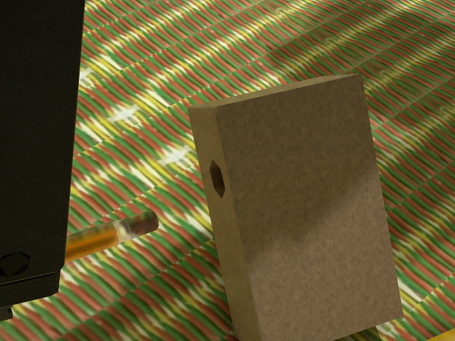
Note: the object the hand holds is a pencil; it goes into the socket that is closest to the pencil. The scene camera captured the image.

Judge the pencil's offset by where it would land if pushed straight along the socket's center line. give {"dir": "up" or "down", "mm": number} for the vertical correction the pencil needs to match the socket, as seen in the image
{"dir": "up", "mm": 8}

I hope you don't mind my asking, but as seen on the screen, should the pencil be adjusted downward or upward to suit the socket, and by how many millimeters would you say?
Upward, 8 mm

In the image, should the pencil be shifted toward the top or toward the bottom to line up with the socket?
Toward the top

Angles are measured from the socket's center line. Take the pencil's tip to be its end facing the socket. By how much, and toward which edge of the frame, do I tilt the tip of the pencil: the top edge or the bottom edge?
3.2° toward the bottom edge

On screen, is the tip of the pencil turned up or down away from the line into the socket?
up

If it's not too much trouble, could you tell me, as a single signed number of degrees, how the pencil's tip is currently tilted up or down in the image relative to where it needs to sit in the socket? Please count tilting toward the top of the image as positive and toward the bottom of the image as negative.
+3.2°
